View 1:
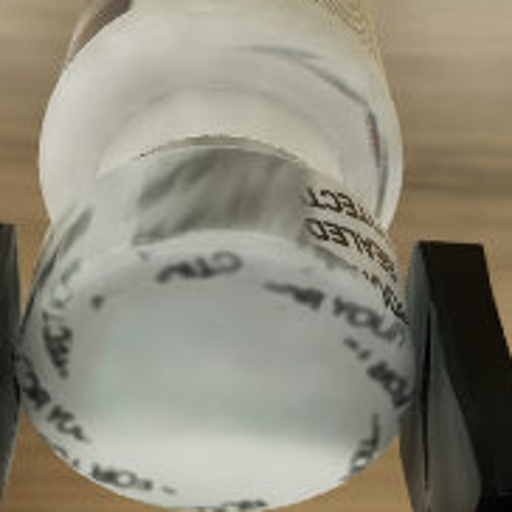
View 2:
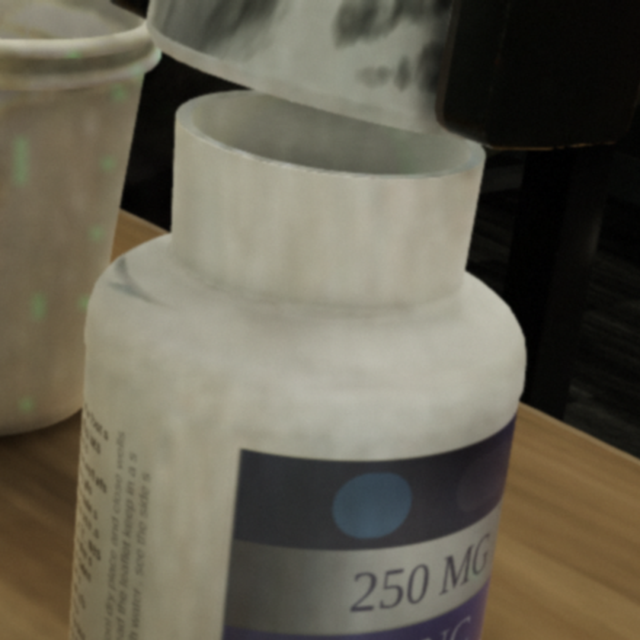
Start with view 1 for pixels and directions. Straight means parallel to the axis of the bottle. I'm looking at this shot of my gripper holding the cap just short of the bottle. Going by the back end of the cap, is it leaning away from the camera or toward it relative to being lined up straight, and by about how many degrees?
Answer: Away from the camera, 9°
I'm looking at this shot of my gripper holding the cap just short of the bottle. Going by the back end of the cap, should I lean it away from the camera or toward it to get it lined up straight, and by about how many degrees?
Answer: Toward the camera, 9°
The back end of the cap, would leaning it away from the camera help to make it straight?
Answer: No
